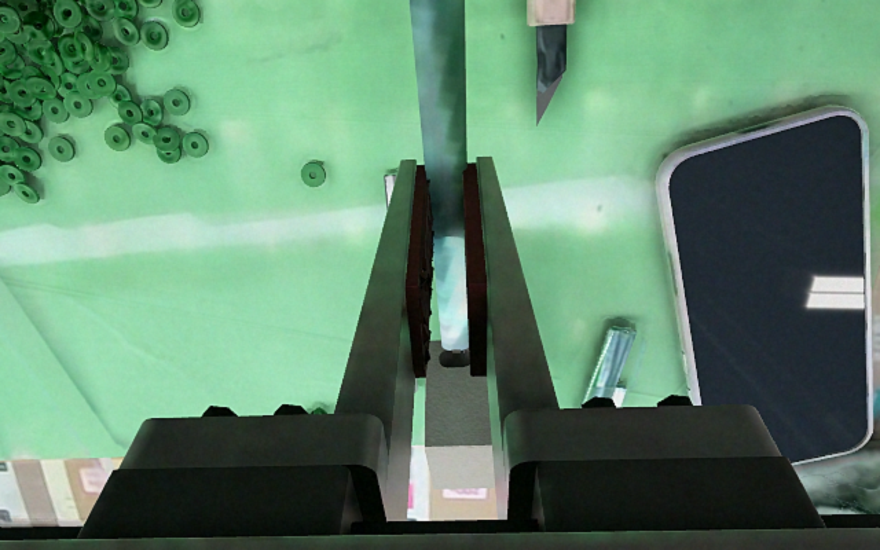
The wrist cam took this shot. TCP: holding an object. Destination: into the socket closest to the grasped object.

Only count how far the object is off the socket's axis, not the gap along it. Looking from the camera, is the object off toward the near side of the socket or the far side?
Near side
